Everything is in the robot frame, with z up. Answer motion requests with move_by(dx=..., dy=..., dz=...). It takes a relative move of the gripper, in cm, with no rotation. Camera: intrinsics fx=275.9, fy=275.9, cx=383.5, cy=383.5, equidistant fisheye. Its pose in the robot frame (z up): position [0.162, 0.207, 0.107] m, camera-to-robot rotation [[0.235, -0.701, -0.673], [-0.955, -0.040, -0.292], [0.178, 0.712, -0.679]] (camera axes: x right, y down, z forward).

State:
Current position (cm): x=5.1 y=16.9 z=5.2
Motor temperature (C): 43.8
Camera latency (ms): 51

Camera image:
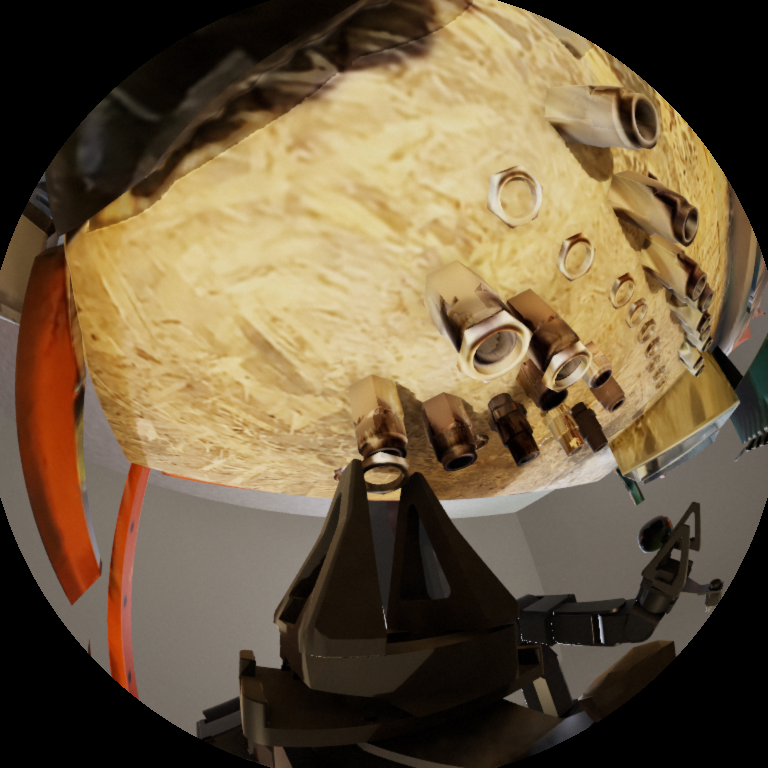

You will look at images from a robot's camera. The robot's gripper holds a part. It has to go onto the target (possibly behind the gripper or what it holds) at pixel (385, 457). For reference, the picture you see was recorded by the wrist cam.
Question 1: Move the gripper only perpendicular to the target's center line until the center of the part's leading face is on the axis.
move_by(dx=0.1, dy=-0.3, dz=0.0)
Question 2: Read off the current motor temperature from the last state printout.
43.8 C
